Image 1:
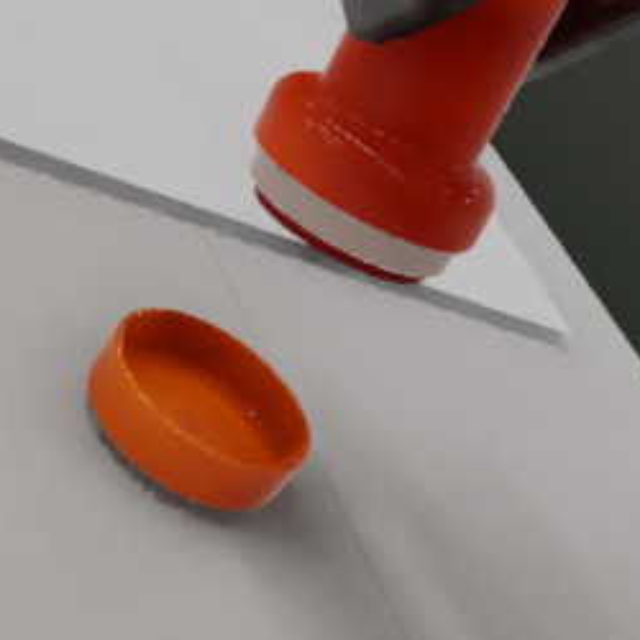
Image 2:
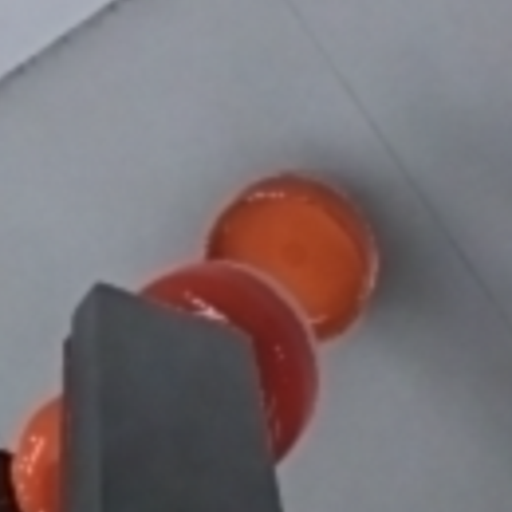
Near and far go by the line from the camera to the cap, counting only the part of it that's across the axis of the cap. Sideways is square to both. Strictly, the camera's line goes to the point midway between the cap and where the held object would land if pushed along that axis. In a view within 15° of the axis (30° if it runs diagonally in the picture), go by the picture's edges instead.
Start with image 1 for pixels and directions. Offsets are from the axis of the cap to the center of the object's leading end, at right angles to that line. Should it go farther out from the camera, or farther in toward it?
Farther in toward the camera, 2 mm.
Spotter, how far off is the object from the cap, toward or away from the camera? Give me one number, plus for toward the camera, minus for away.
-2 mm
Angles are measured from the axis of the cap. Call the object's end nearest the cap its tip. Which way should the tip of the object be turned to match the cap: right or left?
Left
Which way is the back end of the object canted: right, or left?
It's canted left.
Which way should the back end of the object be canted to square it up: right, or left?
It should be canted right.
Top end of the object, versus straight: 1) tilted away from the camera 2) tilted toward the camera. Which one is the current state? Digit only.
1
